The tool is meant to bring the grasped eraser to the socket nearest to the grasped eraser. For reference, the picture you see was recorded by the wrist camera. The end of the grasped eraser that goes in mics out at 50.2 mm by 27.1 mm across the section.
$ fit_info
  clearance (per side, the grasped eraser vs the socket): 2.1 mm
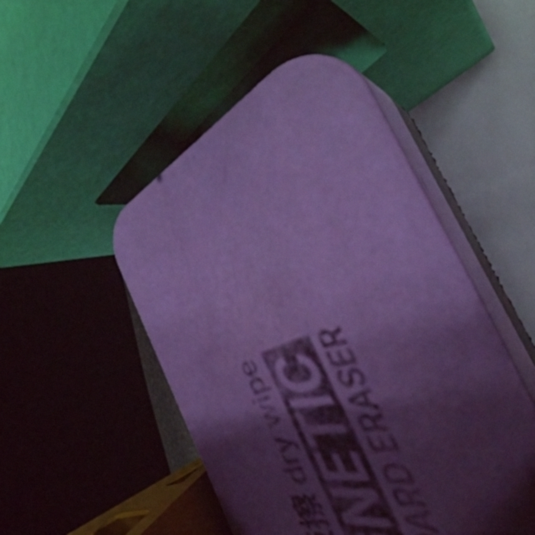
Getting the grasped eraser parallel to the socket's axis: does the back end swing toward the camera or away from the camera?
Toward

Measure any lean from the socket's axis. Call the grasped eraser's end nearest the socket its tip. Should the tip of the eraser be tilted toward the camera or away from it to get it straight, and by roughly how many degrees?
Away from the camera, 3°

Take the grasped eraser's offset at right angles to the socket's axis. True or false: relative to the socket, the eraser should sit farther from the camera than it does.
True

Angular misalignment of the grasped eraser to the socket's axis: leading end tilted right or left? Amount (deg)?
1° left

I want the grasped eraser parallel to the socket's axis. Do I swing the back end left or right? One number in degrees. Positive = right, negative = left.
-1

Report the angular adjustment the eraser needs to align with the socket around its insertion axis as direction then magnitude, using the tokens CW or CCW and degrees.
CCW 6

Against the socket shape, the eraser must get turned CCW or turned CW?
CCW

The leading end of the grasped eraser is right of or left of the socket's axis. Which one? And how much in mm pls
0 mm
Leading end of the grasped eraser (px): (239, 148)
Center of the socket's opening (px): (232, 131)
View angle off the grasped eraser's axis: 67°

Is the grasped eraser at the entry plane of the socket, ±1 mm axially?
No
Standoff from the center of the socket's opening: 6 mm
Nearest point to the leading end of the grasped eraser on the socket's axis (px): (244, 158)
